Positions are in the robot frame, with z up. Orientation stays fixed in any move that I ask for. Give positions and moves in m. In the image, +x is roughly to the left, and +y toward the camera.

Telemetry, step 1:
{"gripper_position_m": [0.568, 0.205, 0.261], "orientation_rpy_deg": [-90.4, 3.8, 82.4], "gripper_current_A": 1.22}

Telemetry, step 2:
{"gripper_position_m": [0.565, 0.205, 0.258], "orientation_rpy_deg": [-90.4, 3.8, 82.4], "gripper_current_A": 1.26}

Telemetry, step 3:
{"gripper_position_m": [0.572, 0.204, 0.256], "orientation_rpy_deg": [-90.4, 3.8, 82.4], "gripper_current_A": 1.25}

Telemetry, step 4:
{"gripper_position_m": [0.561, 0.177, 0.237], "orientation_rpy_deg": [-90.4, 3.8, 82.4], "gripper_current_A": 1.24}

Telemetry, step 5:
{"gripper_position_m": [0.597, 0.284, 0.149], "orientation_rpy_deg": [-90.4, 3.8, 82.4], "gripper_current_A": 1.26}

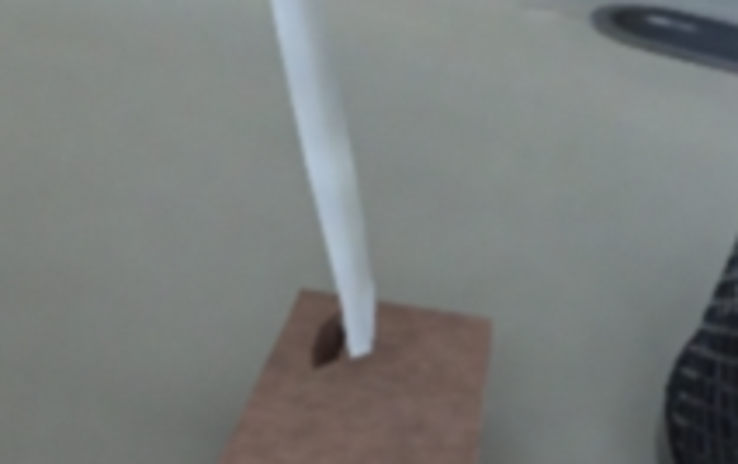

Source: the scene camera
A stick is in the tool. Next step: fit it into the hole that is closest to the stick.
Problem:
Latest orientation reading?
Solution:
[-90.4, 3.8, 82.4]
